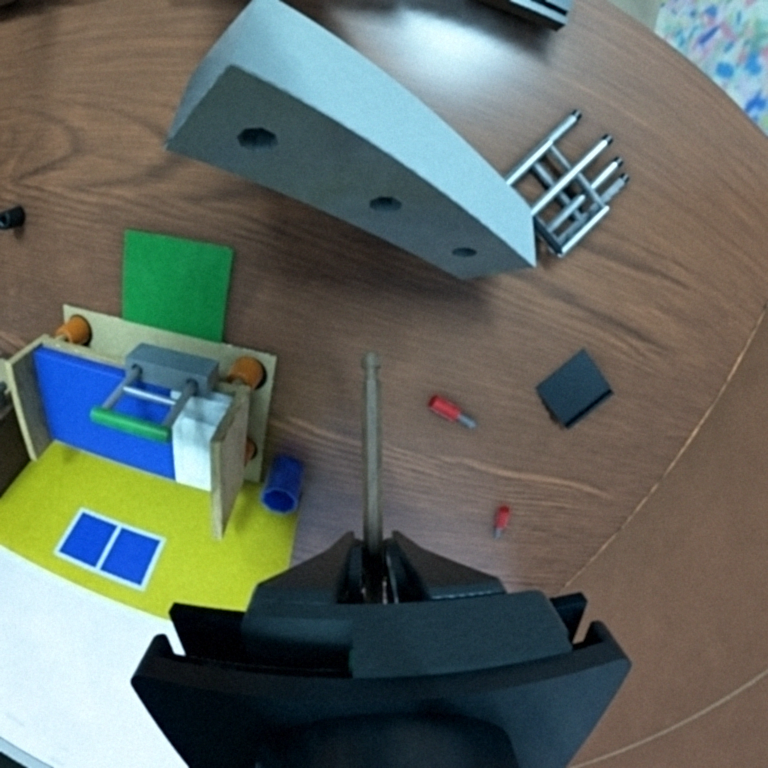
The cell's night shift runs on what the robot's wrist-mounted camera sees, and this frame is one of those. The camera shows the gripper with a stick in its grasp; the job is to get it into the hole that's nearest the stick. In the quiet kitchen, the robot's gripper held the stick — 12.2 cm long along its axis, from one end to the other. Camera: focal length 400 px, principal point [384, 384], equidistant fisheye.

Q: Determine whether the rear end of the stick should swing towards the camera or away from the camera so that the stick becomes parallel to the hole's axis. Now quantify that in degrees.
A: towards, 1°
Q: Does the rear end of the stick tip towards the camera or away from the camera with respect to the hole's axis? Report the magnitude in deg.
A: away, 1°
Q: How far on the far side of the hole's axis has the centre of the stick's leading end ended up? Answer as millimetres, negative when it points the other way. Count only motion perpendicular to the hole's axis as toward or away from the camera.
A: 0.4
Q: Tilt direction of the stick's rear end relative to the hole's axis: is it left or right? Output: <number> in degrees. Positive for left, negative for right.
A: -3
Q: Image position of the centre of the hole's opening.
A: [385, 204]
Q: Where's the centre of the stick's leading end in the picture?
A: [371, 352]
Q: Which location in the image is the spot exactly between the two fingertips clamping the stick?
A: [373, 543]
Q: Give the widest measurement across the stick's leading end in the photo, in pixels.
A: 18 px
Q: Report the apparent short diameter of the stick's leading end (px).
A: 2 px
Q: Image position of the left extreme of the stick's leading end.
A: [362, 352]
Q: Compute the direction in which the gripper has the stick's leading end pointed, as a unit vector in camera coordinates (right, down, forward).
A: [-0.01, -1.00, 0.05]
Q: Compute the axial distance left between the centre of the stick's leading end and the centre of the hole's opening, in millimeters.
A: 66.1 mm
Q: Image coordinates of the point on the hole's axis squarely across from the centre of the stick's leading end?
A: [378, 352]
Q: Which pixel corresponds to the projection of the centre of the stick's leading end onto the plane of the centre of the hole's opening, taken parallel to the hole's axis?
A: [378, 204]
